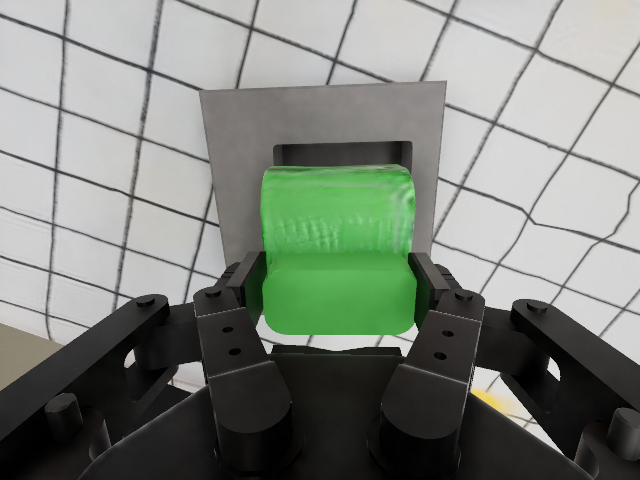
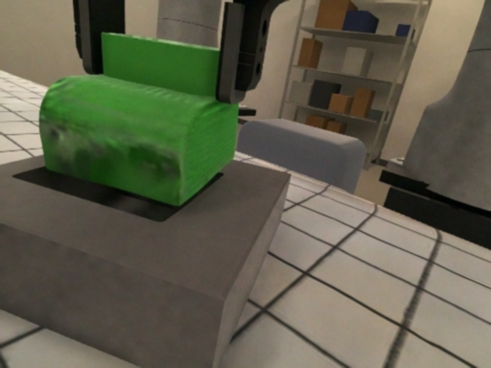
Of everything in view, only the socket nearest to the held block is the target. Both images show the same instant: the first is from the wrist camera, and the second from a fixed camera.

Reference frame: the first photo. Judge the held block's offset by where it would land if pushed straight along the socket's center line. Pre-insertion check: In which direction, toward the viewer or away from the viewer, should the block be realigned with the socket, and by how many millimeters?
Toward the viewer, 8 mm
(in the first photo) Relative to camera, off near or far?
Far
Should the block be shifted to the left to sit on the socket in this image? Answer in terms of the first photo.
No
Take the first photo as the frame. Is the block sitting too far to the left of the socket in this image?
Yes
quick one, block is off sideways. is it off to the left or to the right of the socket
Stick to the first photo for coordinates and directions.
to the left
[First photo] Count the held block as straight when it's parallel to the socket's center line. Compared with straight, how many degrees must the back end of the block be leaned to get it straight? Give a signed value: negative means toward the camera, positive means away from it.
+5.3°
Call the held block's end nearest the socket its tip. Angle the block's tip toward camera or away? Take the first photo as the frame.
toward
